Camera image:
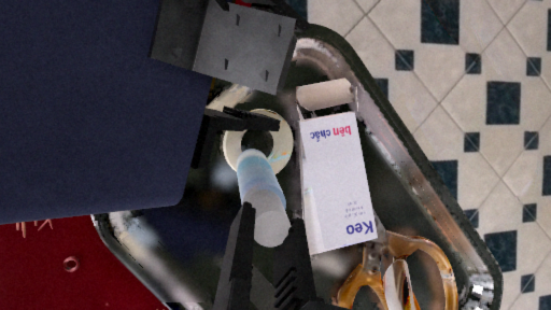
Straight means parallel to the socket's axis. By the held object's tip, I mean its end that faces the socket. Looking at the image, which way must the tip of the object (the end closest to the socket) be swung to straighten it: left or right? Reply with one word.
left
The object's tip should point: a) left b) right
a
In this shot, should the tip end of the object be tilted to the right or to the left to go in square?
It should be tilted to the left.
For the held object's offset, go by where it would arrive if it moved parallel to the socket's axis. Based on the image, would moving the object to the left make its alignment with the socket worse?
Yes
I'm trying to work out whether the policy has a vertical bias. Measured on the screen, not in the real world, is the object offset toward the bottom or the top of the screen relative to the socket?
Bottom
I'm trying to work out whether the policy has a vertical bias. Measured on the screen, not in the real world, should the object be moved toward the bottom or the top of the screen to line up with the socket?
Top
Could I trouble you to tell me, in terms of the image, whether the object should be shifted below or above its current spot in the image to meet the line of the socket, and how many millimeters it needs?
Above, 13 mm
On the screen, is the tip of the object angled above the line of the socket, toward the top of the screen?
Yes
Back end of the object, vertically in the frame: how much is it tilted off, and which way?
13°, down
